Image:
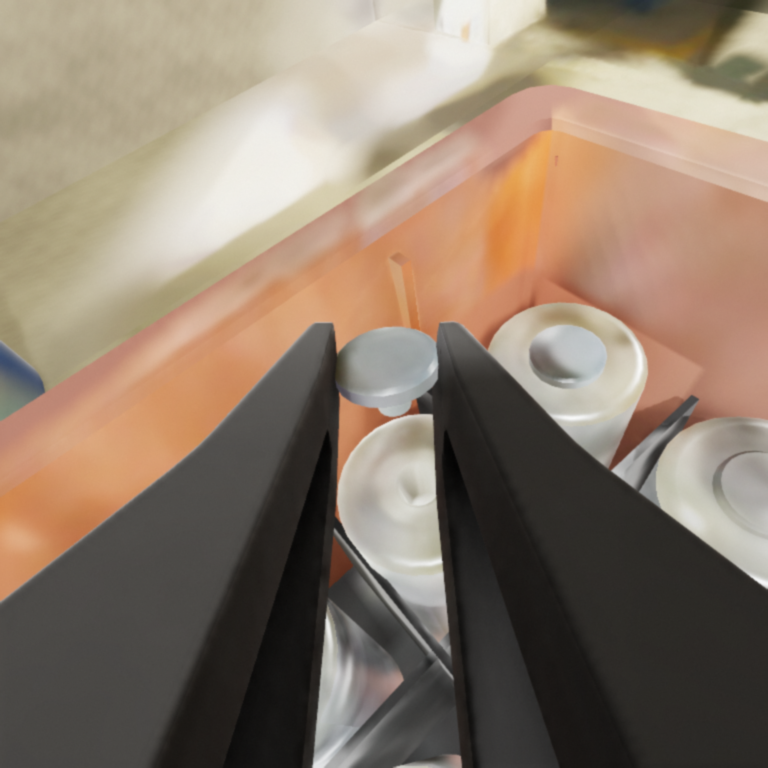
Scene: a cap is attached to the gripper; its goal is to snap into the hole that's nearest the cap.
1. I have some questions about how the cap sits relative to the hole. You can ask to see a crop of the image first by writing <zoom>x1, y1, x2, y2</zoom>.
<zoom>310, 340, 550, 580</zoom>
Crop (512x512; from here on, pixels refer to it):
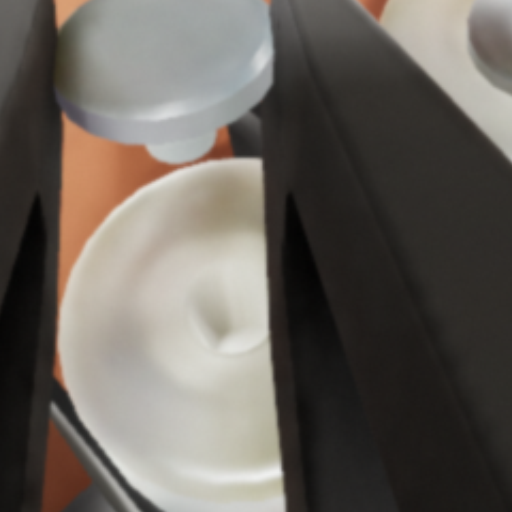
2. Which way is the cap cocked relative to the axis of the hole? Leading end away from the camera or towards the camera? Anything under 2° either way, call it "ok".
Towards
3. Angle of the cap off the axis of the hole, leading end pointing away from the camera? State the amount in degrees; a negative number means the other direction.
-13
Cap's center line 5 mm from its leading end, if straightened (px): (170, 99)
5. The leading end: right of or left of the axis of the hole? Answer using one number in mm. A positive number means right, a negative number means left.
-0.3
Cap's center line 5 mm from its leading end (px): (170, 86)
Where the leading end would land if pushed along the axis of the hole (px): (222, 292)
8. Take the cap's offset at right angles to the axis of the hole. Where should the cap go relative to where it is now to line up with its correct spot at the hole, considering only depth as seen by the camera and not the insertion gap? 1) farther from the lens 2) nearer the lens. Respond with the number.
2
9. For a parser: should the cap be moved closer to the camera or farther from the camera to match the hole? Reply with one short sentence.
It should be moved closer to the camera.
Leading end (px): (181, 138)
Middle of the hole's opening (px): (230, 308)
